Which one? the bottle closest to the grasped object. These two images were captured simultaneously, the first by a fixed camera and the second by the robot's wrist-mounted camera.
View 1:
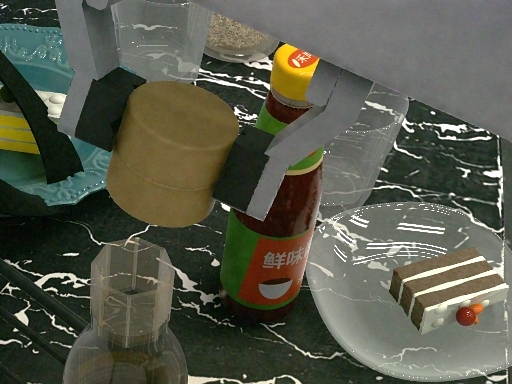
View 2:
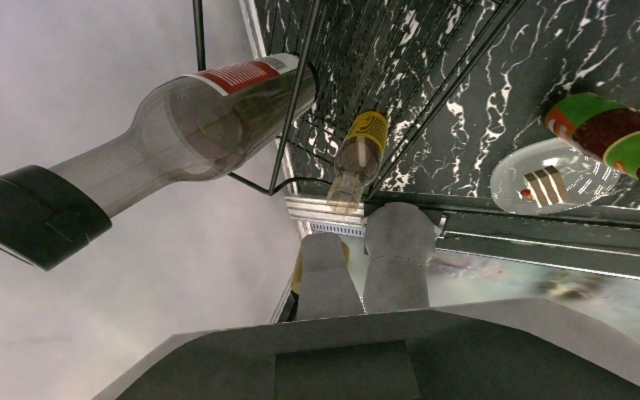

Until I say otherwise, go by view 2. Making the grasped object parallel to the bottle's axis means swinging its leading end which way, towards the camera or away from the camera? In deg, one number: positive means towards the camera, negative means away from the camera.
-6
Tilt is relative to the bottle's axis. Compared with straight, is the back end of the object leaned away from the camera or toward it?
Away from the camera
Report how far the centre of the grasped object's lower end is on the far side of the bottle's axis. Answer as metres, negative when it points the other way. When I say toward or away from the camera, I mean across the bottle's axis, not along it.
+0.007
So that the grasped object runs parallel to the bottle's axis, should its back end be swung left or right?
left
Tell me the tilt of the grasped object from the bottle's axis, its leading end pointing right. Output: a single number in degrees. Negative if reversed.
-10
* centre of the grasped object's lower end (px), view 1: (160, 190)
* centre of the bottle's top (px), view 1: (133, 267)
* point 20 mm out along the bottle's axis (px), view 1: (136, 219)
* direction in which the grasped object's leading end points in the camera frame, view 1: [-0.29, 0.75, 0.59]
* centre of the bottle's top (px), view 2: (342, 202)
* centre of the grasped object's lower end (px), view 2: (325, 247)
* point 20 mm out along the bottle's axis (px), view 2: (334, 222)
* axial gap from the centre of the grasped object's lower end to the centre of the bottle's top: 0.035 m
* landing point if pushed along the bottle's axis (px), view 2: (339, 209)
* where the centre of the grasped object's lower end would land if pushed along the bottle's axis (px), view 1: (152, 277)
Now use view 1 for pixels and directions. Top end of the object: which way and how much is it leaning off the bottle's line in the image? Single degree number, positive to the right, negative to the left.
10°
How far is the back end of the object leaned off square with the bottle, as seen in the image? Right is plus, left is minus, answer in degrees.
10°
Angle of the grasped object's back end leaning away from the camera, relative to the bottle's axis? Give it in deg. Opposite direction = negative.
+5
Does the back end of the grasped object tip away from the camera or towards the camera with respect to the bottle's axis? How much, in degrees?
5 degrees away
